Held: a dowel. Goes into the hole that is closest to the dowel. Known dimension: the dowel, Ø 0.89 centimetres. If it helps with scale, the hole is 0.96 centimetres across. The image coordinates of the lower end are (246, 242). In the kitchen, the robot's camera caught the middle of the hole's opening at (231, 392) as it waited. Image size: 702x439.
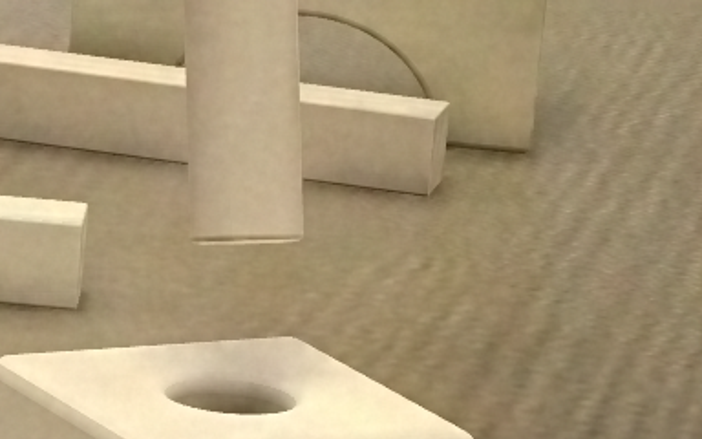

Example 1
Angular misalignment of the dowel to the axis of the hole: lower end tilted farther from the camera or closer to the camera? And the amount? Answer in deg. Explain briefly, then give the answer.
If it were straight, the dowel would be seen about 76° from end-on
It's seen about 92° from end-on
Its tail end leans 92 - 76 = 16° farther from the camera, so its lower end points closer to the camera
=> closer, 16°

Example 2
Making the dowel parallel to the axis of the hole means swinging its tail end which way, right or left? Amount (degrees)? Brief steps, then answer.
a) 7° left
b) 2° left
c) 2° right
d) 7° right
Lower end at (246, 242)
10 mm back along its center line: (243, 113)
If it were straight, that would be at (257, 117)
The difference has a component of 14.8 px left
At about 12.85 px/mm, that's 14.8 / 12.85 = 1.2 mm
Its tail end leans asin(1.2 / 10) = 7° that way, so its lower end points right
=> d
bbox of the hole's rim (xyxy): [166, 374, 295, 411]
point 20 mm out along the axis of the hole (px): (253, 145)
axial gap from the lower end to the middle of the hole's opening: 12.3 mm
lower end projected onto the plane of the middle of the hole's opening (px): (233, 393)
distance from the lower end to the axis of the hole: 0.3 mm
